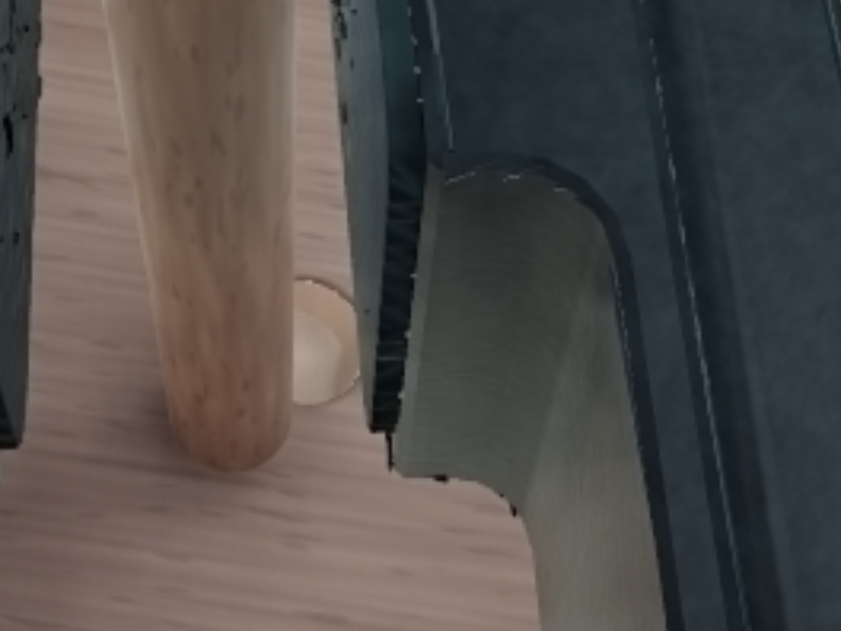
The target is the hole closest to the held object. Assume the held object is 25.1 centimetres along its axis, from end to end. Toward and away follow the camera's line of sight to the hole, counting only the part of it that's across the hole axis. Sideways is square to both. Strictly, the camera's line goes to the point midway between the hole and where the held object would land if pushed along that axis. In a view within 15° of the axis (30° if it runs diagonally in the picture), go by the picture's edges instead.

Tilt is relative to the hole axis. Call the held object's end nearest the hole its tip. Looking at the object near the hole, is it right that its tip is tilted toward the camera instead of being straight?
No
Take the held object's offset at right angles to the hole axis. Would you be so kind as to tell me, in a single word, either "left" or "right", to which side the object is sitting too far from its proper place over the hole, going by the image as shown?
left
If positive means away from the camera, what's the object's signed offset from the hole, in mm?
-11.5 mm
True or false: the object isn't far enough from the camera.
True
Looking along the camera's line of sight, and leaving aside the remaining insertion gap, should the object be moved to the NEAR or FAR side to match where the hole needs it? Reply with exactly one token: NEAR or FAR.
FAR
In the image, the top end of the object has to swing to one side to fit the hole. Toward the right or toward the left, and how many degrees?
Toward the right, 7°
